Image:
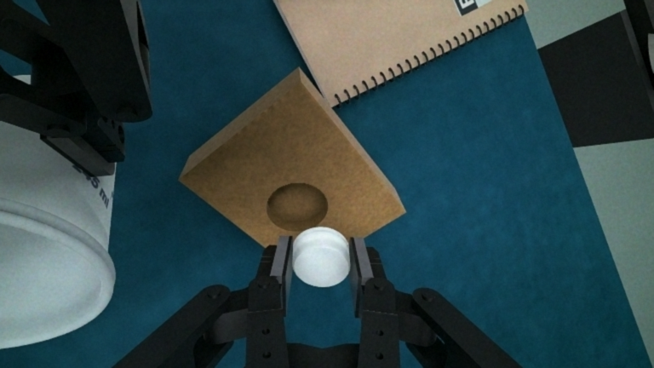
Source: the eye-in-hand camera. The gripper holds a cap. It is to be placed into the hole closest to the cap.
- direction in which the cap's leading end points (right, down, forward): [-0.01, -0.50, 0.87]

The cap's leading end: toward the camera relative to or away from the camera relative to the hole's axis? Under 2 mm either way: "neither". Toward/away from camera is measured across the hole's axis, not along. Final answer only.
away

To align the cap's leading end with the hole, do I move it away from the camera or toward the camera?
toward
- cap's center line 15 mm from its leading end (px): (320, 268)
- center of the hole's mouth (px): (297, 208)
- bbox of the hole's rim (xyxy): [266, 182, 328, 231]
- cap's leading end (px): (320, 248)

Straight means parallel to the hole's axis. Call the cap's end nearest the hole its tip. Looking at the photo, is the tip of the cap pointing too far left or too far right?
It's pointing too far right.

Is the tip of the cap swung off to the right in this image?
Yes.
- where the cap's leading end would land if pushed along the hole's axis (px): (317, 221)

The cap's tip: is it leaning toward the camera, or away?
away

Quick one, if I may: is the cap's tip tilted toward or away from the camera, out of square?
Away
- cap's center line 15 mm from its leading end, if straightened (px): (323, 269)
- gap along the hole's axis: 23 mm
